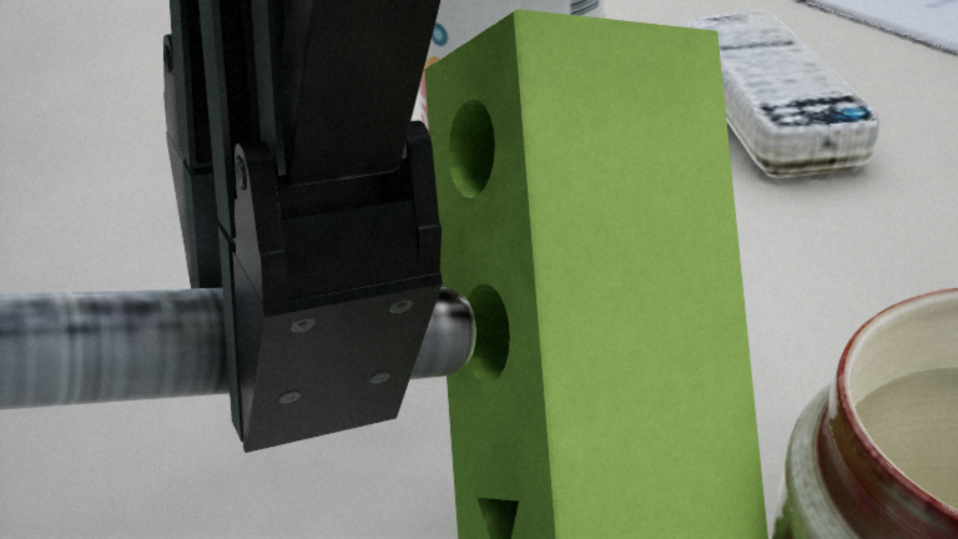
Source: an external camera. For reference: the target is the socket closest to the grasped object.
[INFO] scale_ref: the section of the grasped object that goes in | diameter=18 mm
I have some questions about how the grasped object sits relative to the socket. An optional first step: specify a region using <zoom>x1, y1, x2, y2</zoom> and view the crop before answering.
<zoom>210, 29, 720, 539</zoom>
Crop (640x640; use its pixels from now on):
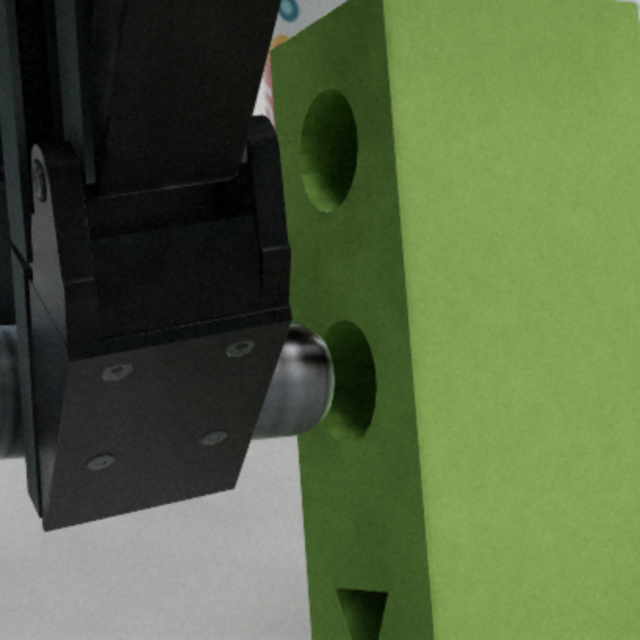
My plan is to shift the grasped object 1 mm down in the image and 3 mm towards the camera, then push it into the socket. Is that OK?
No. That move goes the wrong way. Move the grasped object 1 mm down in the image and 3 mm away from the camera. Then slide it straight in.
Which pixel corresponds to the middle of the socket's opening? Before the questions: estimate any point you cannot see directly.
[345, 382]
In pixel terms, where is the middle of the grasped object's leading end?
[312, 377]
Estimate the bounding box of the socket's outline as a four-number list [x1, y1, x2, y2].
[316, 319, 376, 444]
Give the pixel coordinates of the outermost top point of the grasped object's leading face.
[310, 326]
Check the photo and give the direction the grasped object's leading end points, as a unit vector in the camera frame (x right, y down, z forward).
[0.87, -0.02, 0.49]
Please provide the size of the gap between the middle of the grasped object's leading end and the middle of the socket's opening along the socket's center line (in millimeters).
7 mm
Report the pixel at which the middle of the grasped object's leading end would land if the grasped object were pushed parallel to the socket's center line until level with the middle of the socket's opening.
[354, 375]
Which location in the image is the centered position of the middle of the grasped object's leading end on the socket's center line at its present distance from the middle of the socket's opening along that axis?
[303, 384]
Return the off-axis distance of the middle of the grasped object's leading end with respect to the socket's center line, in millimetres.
3 mm
